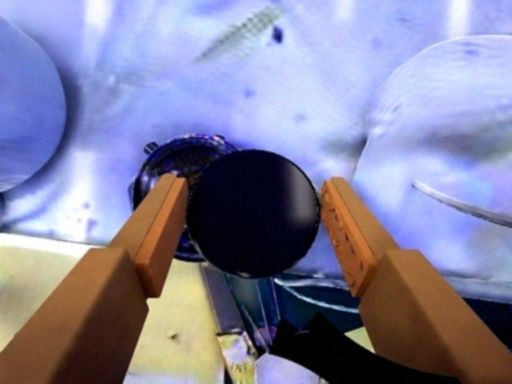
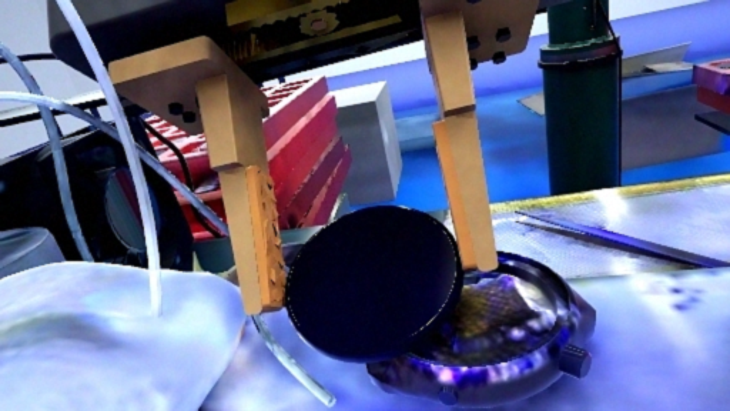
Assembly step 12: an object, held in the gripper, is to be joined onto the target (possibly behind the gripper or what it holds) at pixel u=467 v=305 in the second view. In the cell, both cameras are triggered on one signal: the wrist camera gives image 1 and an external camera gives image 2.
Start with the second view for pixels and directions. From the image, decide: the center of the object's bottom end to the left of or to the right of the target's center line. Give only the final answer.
Left
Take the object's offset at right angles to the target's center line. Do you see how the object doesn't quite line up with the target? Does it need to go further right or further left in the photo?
It needs to go further right.
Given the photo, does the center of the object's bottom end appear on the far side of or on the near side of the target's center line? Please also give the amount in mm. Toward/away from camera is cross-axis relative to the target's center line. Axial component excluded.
Far side, 4.8 mm
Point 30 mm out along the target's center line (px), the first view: (167, 197)
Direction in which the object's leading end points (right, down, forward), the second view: [0.26, 0.69, 0.68]
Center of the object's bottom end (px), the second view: (372, 277)
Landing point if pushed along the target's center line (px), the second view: (380, 308)
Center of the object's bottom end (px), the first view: (253, 209)
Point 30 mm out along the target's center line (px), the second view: (450, 192)
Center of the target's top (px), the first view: (196, 197)
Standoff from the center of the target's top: 9.6 mm
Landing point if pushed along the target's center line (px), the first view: (253, 207)
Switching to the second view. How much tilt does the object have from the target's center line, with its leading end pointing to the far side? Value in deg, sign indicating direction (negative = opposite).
21.2
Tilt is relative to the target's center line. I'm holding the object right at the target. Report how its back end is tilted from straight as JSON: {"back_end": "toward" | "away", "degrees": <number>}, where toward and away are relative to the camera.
{"back_end": "toward", "degrees": 21.2}
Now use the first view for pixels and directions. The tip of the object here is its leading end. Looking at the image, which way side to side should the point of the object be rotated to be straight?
Right
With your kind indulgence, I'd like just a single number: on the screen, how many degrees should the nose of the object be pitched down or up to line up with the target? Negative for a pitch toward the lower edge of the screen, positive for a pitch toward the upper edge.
+21.3°
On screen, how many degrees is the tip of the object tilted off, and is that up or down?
21.3°, down
